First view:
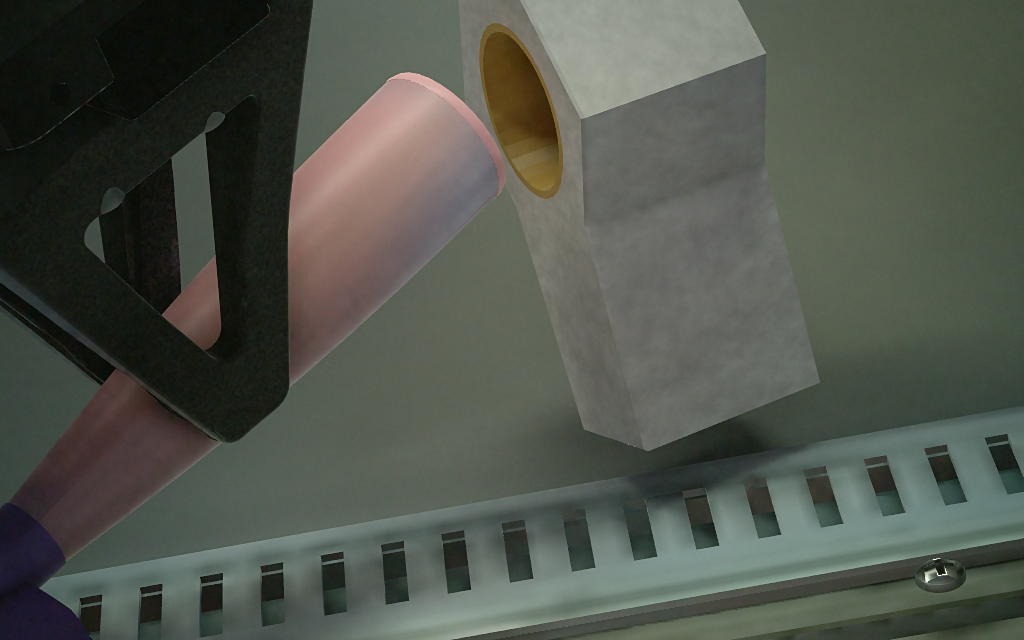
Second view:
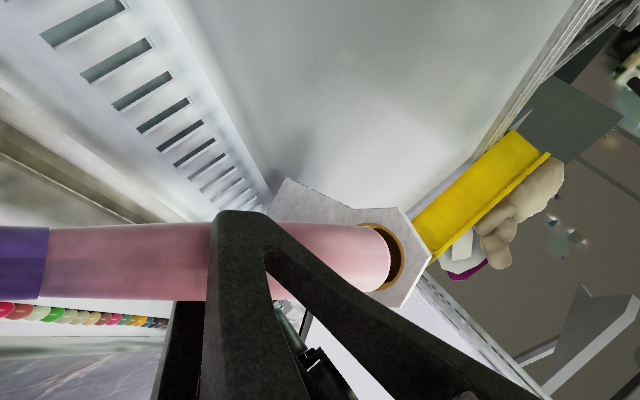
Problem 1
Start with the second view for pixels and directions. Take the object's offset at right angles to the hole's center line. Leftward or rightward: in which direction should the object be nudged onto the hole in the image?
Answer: Leftward

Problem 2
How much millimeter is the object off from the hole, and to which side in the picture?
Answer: 0.6 mm to the right

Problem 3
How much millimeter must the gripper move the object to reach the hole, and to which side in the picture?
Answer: 0.6 mm to the left

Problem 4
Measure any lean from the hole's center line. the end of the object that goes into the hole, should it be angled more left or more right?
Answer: left

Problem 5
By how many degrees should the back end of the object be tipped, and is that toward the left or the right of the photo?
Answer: 22°, toward the right.

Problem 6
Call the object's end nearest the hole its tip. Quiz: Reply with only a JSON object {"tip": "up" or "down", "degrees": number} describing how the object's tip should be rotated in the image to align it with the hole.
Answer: {"tip": "down", "degrees": 2}

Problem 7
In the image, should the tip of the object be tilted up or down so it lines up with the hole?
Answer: down

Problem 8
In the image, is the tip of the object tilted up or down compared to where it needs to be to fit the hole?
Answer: up
